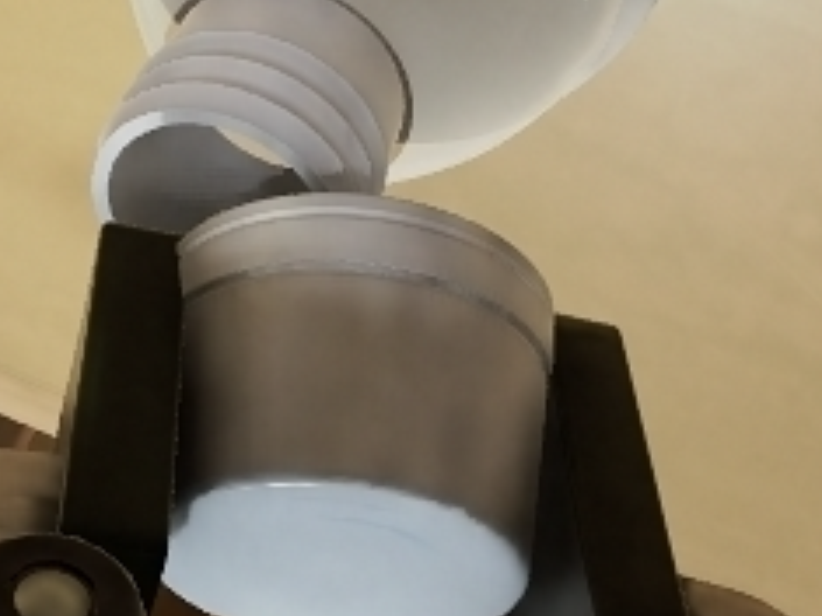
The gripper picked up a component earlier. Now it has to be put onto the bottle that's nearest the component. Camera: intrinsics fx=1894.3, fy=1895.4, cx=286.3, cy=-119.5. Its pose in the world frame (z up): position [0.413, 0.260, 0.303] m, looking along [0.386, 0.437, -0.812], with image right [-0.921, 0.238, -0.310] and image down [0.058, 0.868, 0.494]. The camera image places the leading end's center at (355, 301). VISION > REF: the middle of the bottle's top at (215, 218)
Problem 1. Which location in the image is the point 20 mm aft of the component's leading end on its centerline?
(337, 531)
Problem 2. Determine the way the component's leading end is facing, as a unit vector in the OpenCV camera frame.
[0.10, -0.72, 0.68]
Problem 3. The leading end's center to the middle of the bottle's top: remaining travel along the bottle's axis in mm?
12.8 mm
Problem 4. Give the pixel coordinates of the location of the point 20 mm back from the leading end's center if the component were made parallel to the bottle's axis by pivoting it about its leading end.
(281, 481)
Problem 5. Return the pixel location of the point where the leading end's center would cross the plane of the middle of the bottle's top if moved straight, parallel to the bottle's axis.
(396, 205)
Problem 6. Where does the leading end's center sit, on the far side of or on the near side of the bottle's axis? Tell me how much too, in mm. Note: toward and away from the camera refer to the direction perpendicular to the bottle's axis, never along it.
near side, 11.5 mm
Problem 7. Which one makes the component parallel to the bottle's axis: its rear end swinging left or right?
left
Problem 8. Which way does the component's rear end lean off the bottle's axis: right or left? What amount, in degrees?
right, 16.3 deg
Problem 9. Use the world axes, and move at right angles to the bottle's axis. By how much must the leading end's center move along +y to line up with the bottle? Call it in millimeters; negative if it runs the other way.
1.8
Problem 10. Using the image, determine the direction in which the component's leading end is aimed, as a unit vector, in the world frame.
[0.13, -0.31, -0.94]
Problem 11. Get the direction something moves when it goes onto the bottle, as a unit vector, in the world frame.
[0.00, 0.00, -1.00]
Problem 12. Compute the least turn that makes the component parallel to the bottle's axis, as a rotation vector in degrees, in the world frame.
[18, 8, 0]
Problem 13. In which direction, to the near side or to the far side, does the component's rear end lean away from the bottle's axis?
far side
